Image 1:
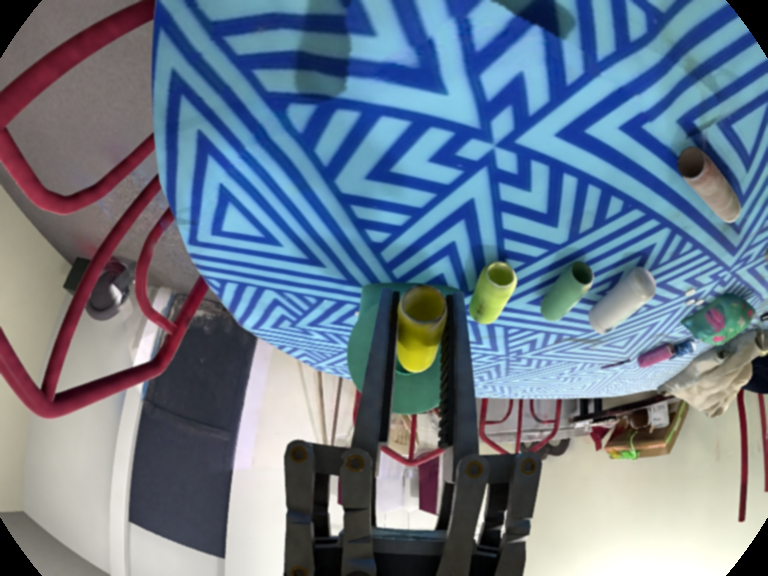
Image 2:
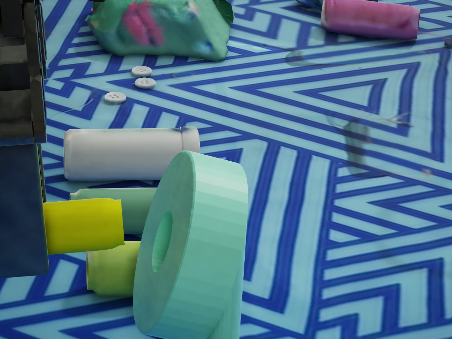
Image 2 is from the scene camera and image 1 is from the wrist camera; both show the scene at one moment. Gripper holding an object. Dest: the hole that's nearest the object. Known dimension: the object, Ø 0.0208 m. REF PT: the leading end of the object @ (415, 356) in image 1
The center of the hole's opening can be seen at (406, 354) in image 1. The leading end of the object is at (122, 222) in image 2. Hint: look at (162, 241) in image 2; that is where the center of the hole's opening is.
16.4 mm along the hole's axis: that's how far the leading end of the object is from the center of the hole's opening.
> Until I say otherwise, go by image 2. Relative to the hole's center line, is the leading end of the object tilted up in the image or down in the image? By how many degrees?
Up, 18.3°

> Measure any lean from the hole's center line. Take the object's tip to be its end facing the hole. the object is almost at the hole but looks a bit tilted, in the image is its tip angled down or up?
its tip is angled up.

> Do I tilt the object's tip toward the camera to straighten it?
No.

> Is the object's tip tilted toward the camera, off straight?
Yes.

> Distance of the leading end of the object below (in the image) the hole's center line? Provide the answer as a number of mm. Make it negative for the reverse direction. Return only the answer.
-3.7

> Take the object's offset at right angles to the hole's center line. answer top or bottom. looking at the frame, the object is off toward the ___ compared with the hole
top

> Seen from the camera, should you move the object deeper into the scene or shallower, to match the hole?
Shallower
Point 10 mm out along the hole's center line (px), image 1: (406, 354)
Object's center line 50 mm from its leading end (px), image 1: (422, 312)
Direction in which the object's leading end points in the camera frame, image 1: [0.04, 0.56, 0.82]
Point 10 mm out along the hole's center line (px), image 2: (138, 235)
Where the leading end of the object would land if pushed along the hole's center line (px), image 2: (161, 231)
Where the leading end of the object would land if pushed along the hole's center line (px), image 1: (415, 356)

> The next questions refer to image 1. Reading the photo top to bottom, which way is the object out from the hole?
Toward the bottom

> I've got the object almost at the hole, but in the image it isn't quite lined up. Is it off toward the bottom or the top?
bottom
